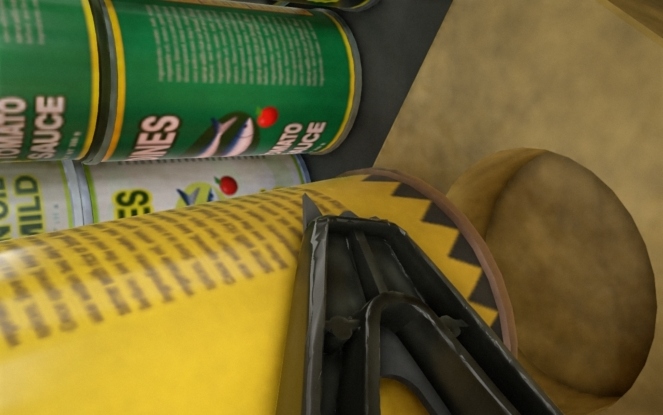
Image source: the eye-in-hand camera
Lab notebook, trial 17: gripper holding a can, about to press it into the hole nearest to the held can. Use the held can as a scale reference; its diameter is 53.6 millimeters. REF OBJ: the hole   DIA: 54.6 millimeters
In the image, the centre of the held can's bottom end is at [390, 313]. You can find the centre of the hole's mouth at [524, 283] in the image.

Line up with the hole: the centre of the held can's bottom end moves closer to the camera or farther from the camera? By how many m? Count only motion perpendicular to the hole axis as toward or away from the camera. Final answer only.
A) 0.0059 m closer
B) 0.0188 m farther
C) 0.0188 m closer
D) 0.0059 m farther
A

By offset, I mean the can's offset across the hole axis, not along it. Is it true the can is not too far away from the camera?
No

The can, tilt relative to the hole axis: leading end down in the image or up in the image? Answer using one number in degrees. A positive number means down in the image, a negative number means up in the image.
-6

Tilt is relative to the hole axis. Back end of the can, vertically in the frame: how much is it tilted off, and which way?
6°, down

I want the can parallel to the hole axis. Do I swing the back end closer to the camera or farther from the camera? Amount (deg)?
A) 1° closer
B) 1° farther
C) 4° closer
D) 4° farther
D

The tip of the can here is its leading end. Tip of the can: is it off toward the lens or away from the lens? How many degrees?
Away from the lens, 4°
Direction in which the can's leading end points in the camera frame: [0.74, -0.17, 0.65]
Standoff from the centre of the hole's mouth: 0.0306 m
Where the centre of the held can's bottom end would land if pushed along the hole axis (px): [502, 287]
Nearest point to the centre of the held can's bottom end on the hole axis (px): [411, 309]
